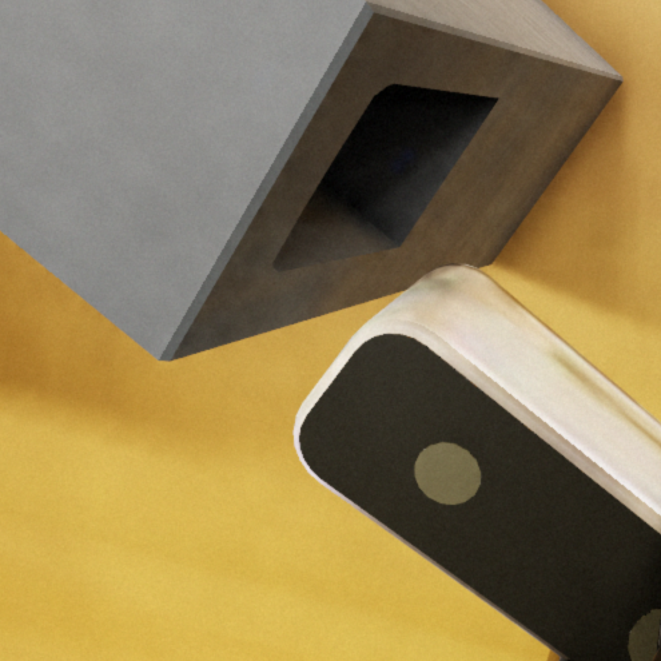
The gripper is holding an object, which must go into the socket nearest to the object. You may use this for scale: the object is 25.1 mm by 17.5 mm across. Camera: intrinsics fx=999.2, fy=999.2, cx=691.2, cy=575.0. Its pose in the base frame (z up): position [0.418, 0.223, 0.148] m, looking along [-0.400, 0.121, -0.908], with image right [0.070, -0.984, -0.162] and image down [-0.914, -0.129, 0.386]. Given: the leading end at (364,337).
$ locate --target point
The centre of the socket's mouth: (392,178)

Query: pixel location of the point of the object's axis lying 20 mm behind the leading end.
(537,474)

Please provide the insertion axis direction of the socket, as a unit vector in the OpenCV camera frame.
[-0.75, -0.65, -0.14]

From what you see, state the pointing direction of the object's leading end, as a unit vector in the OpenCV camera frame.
[-0.74, -0.59, -0.31]

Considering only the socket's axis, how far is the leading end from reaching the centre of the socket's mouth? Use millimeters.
7.5 mm

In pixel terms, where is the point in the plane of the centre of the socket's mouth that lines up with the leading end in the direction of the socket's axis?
(298,281)

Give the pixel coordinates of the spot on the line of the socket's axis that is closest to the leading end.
(456,235)

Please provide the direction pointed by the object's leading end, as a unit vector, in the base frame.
[0.61, 0.77, 0.17]

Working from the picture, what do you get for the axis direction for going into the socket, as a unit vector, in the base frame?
[0.59, 0.80, 0.00]

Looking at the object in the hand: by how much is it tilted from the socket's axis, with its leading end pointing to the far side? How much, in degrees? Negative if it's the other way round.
-9.8

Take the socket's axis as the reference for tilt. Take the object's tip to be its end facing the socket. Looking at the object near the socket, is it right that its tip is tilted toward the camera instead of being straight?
Yes

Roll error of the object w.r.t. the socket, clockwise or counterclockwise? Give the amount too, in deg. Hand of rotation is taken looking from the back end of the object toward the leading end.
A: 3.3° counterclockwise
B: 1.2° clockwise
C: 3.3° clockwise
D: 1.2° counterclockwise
C

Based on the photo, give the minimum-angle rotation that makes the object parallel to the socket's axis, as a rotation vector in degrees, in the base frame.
[-8, 6, 2]

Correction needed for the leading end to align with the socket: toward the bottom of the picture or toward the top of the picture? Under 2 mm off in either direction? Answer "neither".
up

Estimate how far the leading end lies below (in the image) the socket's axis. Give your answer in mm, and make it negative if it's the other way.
12.6

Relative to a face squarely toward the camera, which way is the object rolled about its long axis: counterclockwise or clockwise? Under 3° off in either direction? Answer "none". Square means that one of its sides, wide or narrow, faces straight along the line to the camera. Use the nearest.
counterclockwise

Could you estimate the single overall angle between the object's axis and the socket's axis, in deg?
10.0
